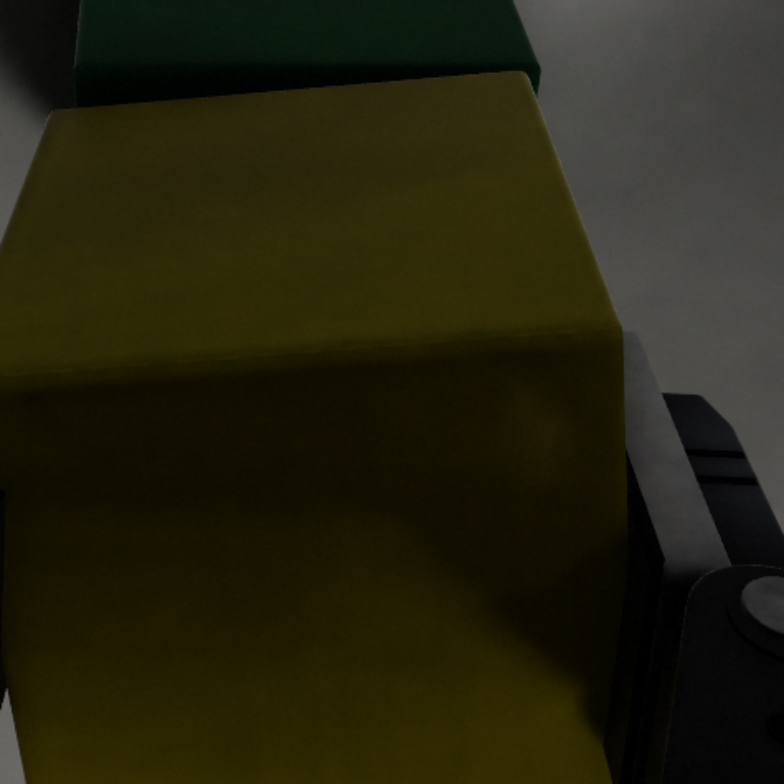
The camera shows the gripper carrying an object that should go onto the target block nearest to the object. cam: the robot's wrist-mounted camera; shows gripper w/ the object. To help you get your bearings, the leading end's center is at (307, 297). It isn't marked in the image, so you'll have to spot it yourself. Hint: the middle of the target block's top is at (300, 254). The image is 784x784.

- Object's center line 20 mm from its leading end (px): (309, 406)
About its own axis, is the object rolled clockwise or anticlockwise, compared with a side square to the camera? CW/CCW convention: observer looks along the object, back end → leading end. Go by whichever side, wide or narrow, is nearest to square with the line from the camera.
Anticlockwise
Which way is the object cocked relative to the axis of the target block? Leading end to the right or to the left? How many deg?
3 degrees right
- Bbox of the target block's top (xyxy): [70, 66, 545, 421]
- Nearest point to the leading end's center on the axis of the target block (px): (305, 299)
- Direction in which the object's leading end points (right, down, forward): [0.00, -0.33, 0.94]
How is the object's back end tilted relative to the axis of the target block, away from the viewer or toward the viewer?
Toward
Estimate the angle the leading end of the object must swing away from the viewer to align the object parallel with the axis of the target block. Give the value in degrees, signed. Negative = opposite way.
-11
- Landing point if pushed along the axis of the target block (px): (302, 252)
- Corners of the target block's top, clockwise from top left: (70, 66), (545, 66), (494, 412), (81, 421)
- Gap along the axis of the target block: 7.5 mm
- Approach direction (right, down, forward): [-0.08, -0.49, 0.87]
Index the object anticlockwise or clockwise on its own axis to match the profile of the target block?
Clockwise
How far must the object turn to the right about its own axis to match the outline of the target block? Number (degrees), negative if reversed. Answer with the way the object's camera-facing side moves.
8
